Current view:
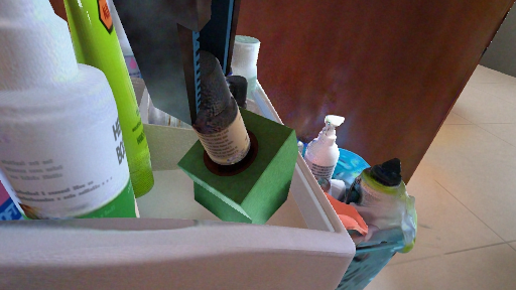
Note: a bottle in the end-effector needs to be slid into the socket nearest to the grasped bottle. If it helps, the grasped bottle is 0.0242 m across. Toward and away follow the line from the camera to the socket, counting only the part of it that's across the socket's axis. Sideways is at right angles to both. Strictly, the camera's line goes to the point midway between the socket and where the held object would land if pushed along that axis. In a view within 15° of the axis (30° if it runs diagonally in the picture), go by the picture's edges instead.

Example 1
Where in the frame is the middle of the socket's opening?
(230, 150)
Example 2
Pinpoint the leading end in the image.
(229, 147)
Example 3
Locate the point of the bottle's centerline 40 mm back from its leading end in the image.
(207, 99)
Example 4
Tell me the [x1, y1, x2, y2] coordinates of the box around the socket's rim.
[206, 129, 254, 172]
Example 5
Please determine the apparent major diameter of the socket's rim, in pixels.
50 px
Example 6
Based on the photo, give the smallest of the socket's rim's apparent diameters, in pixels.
40 px
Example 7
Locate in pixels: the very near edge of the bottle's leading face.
(239, 163)
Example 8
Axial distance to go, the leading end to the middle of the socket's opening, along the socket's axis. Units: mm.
3.1 mm
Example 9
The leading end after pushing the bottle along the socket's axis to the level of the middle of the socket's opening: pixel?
(231, 150)
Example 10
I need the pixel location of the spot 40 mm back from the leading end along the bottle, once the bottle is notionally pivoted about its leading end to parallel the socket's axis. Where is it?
(200, 99)
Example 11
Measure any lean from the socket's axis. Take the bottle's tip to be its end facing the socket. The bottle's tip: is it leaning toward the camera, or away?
away
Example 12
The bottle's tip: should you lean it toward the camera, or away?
toward
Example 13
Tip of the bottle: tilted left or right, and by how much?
Left by 4°
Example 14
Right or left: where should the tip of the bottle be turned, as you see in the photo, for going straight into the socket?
right
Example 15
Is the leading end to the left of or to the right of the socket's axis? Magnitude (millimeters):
Right, 0.5 mm
